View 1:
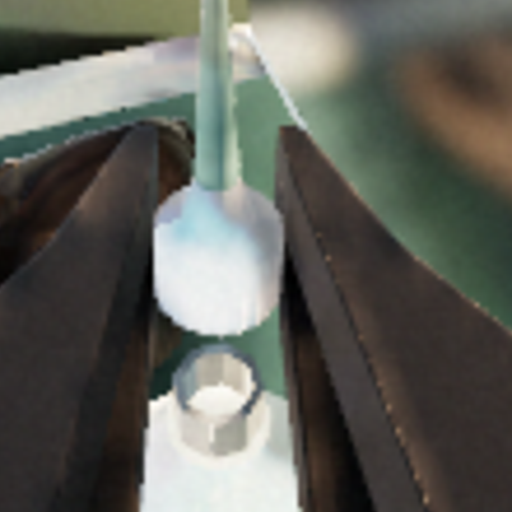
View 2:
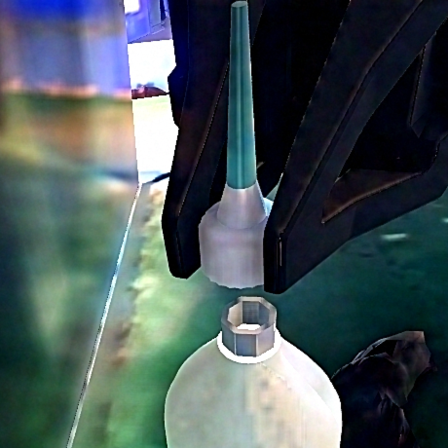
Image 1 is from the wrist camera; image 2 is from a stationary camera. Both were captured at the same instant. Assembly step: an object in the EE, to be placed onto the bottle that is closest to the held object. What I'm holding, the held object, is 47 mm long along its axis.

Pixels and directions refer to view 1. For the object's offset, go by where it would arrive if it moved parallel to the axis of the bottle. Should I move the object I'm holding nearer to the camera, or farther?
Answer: I should move it nearer.
